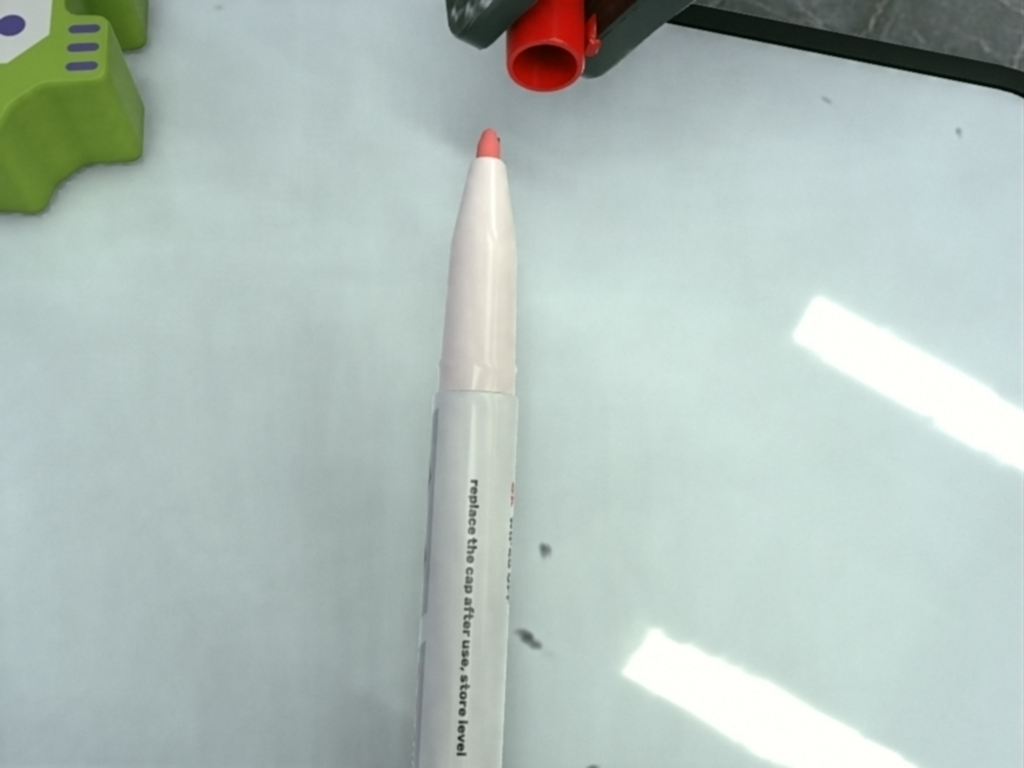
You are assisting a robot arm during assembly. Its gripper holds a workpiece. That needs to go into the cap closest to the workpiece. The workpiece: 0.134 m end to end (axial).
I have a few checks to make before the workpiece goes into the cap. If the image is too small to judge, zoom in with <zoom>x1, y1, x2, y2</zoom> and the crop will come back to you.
<zoom>230, 0, 710, 480</zoom>
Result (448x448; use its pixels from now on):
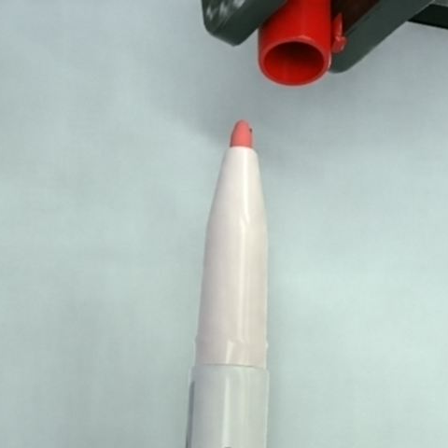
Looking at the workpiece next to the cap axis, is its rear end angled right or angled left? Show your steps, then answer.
Leading end at [242, 120]
30 mm back along its center line: [231, 347]
If it were straight, that would be at [237, 329]
The difference has a component of 8.0 px left
At about 8.14 px/mm, that's 8.0 / 8.14 = 1.0 mm
Its rear end leans asin(1.0 / 30) = 2° that way, so its leading end points right
So: Left
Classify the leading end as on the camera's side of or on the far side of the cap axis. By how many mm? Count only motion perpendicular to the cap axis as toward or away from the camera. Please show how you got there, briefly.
Leading end at [242, 120], cap at [293, 62]
Gap along the axis ≈ 15.3 mm
Pushed straight in, it lands at [245, 29]
Its miss has a component of 32.8 px towards the camera
Scale that way ≈ 4.97 px/mm
Offset = 32.8 / 4.97 = 6.6 mm
So: 6.6 mm to the camera's side
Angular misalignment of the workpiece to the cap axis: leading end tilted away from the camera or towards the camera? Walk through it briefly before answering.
If it were straight, the workpiece would be seen about 53° from end-on
It's seen about 69° from end-on
Its rear end leans 69 - 53 = 16° away from the camera, so its leading end points towards the camera
So: Towards
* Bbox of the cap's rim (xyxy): [263, 41, 324, 83]
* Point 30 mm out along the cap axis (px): [293, 244]
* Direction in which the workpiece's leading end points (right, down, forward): [0.05, -0.99, 0.12]
